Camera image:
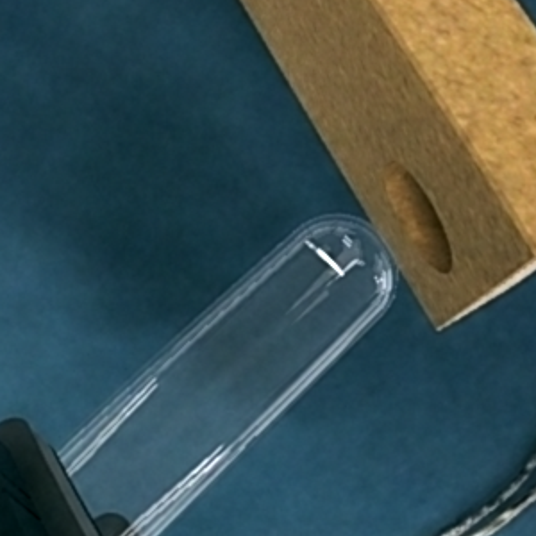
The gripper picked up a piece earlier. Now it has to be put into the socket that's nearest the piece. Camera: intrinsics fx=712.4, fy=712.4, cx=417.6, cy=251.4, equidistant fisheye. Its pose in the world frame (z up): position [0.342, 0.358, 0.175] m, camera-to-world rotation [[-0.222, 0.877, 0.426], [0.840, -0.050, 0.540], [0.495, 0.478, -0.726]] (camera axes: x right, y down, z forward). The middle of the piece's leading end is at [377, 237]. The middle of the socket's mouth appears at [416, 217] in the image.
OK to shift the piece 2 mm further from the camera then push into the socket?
No. That move goes the wrong way. Swing the piece's tail end 13° toward the top of the picture and 14° further from the camera, pivoting on its leading end. Move the piece 2 mm nearer to the camera. Then guide it straight in.

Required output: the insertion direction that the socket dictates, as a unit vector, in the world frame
[-0.49, 0.87, 0.00]

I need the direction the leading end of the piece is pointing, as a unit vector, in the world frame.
[-0.49, 0.81, -0.32]

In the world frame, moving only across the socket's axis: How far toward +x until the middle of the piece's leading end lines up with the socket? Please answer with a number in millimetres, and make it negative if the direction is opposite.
-1

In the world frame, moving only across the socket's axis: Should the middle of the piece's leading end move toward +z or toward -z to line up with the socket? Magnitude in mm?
+z, 2 mm
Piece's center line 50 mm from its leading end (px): [151, 450]
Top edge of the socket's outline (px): [385, 161]
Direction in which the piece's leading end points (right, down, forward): [0.63, -0.62, 0.47]
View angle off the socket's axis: 73°
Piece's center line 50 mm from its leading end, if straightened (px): [111, 384]
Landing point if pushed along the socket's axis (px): [413, 217]
